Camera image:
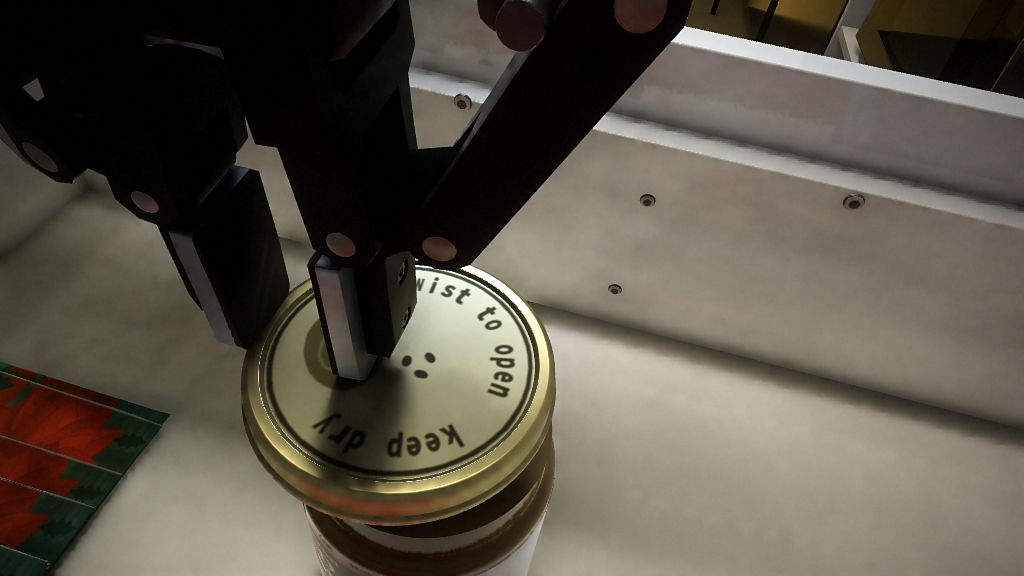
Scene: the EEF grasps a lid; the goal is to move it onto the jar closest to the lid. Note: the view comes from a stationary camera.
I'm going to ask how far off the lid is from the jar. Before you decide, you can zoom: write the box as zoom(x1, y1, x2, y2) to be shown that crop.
zoom(130, 36, 670, 576)
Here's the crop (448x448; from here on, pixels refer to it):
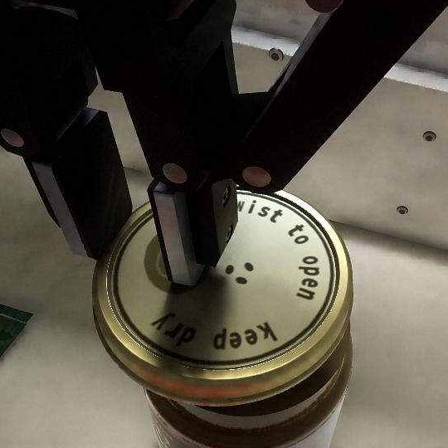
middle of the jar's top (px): (250, 316)
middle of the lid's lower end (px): (227, 284)
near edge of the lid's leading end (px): (225, 407)
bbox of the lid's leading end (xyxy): [93, 196, 352, 406]
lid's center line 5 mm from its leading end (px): (227, 273)
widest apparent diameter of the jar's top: 207 px
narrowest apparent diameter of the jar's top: 176 px
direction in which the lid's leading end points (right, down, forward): [-0.10, 0.69, 0.71]
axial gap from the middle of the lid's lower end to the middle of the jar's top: 22.8 mm
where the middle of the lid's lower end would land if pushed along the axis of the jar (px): (228, 326)

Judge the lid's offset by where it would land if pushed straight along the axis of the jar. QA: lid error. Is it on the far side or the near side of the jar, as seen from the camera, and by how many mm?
Near side, 3.5 mm

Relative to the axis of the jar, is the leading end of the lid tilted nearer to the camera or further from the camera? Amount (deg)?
0 degrees

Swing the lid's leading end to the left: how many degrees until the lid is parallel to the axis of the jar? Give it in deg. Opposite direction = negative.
+1
